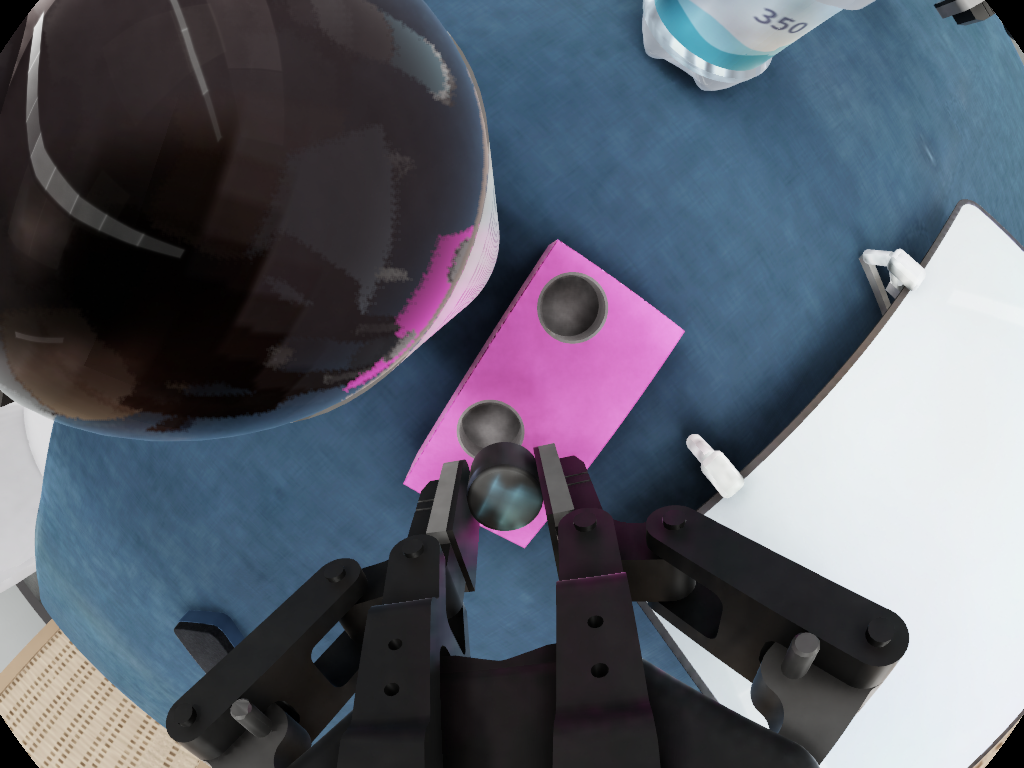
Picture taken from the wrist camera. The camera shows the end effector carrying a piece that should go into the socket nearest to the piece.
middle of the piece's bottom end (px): [504, 473]
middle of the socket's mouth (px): [490, 432]
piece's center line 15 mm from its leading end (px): [504, 495]
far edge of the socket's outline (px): [489, 460]
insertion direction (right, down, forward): [-0.02, -0.26, 0.97]
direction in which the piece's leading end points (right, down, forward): [-0.02, -0.25, 0.97]
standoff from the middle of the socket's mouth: 21.8 mm
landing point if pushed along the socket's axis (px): [504, 446]

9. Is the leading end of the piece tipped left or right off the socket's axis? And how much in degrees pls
0 degrees

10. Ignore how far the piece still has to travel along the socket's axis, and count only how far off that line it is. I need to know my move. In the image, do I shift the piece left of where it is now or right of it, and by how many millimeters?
Left of it, 5.4 mm

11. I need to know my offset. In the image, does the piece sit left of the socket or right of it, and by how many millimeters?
Right of it, 5.4 mm

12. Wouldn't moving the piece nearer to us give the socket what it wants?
Yes

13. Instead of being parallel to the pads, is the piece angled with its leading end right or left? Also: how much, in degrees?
0 degrees
